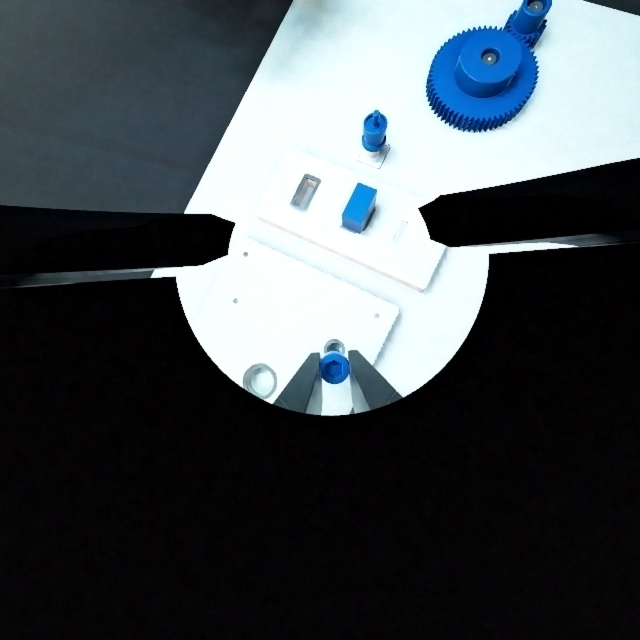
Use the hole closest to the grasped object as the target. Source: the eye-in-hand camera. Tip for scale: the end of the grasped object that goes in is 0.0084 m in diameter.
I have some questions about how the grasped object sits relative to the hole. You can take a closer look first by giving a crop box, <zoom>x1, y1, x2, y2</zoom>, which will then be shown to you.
<zoom>280, 320, 380, 420</zoom>
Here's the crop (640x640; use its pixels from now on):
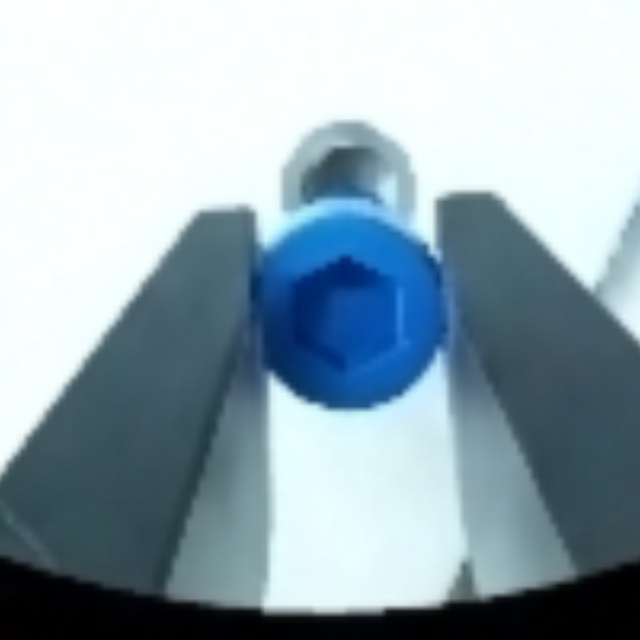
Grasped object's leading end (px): (348, 238)
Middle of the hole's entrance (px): (348, 190)
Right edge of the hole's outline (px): (397, 190)
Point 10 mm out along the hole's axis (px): (341, 191)
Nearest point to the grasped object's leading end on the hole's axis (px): (329, 194)
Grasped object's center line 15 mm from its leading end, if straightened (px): (335, 246)
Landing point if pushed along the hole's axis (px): (366, 228)
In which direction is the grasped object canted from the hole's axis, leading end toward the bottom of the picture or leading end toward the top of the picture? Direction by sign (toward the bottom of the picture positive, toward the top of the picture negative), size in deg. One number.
-7
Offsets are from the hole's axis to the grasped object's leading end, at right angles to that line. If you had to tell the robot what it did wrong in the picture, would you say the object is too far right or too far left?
I'd say it's too far right.
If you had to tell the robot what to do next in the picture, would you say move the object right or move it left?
I'd say move it left.
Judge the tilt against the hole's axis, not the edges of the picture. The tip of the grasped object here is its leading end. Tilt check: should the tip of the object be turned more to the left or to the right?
right
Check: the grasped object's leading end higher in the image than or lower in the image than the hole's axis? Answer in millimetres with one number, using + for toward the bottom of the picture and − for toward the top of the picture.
4
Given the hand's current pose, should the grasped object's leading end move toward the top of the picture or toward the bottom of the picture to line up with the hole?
Up
